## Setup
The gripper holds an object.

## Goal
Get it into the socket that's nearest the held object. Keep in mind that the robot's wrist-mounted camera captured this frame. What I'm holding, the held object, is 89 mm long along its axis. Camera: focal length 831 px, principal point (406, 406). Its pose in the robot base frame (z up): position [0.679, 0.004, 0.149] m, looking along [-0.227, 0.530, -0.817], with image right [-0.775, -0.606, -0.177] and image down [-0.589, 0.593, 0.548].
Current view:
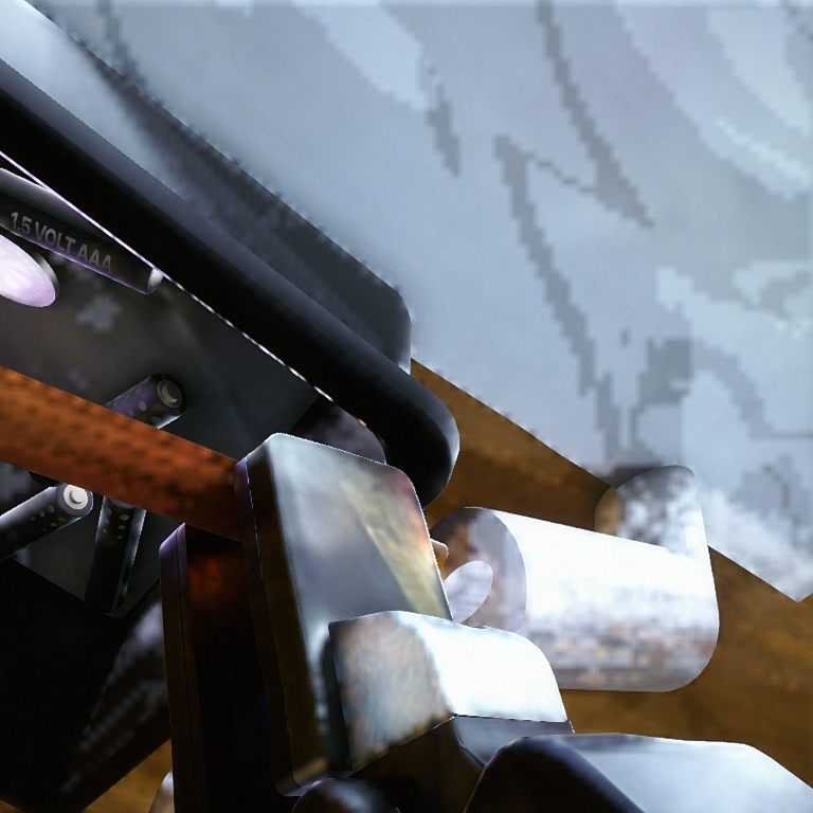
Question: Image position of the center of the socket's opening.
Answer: (462, 593)

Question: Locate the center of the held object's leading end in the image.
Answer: (423, 570)

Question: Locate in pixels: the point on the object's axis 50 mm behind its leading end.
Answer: (80, 444)

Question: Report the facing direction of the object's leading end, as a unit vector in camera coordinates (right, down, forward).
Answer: [0.75, 0.38, 0.54]

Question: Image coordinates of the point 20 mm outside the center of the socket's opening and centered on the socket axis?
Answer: (356, 579)

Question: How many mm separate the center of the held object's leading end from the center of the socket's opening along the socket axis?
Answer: 10.7 mm

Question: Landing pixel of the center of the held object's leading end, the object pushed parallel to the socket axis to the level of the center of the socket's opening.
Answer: (477, 578)

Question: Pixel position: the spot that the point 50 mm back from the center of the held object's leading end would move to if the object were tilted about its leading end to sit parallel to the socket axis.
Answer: (62, 518)

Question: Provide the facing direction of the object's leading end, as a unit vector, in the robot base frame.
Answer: [-0.93, 0.06, -0.37]

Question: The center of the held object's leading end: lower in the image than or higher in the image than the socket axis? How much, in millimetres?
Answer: Higher, 2.5 mm

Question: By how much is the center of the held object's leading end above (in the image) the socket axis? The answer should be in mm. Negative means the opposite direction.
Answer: 2.5

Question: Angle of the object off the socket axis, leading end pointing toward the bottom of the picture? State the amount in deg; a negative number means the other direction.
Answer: 9

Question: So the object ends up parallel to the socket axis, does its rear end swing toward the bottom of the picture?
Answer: Yes

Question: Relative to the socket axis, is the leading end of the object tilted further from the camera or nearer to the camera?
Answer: Nearer

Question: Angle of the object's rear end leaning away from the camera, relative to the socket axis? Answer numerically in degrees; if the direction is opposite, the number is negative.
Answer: 2

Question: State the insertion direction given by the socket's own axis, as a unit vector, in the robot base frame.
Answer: [-0.86, 0.00, -0.51]

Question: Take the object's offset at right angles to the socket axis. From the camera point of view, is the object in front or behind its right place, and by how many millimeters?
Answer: In front, 2.9 mm

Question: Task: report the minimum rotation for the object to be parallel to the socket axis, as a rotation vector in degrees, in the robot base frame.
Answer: [-2, -9, 3]
